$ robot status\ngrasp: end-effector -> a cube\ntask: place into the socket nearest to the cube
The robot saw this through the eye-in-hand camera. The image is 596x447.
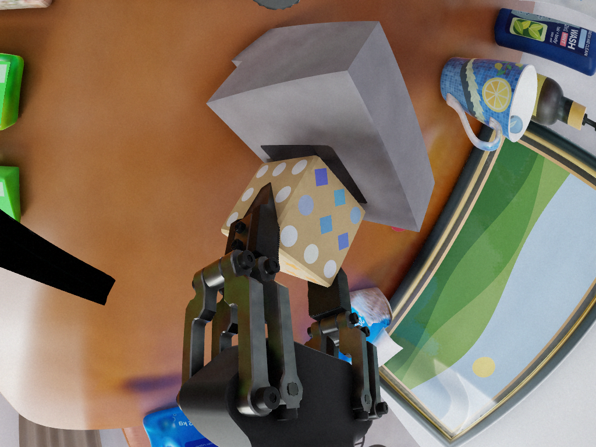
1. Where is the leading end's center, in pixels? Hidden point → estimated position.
(313, 185)
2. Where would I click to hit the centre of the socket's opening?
(314, 174)
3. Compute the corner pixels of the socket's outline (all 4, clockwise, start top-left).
(258, 145), (330, 145), (368, 204), (303, 193)
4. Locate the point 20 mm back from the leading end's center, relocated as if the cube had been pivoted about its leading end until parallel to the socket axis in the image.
(299, 212)
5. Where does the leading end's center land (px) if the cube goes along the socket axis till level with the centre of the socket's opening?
(315, 181)
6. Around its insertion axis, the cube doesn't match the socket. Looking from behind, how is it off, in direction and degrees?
Counter-clockwise by 10°
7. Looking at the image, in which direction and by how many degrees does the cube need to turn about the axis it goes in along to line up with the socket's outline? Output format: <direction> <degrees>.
clockwise 10
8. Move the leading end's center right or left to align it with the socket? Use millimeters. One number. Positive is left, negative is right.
2.9
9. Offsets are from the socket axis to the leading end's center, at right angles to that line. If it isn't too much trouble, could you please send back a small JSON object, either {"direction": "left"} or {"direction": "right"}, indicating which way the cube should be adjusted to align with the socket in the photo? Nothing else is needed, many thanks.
{"direction": "left"}
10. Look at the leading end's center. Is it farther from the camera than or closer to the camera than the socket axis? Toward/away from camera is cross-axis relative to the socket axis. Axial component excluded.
Farther
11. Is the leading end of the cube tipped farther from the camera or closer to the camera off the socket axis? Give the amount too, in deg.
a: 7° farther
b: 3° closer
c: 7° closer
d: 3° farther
d
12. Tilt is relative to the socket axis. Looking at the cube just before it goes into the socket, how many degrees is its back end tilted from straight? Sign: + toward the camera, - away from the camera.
+3°
